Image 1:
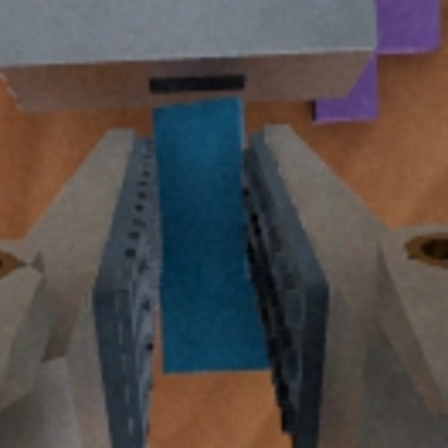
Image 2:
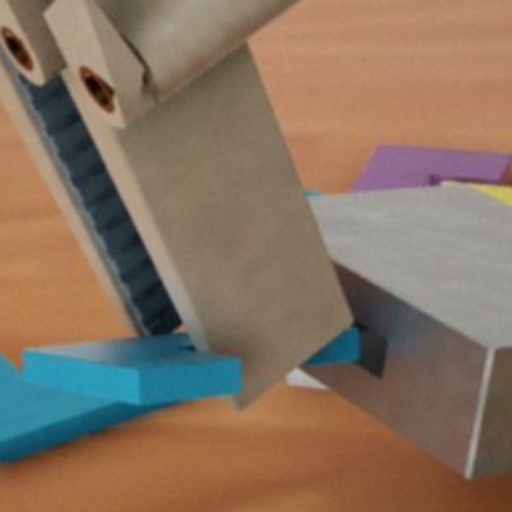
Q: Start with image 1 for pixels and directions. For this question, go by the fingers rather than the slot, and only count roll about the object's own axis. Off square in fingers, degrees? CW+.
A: -15.8°
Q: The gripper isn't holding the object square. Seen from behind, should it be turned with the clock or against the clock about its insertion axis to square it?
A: It should be turned with the clock.
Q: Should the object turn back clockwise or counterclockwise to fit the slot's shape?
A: clockwise
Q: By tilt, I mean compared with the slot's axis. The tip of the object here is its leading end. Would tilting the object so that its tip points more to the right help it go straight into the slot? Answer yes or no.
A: no
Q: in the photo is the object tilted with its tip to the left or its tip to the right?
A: right
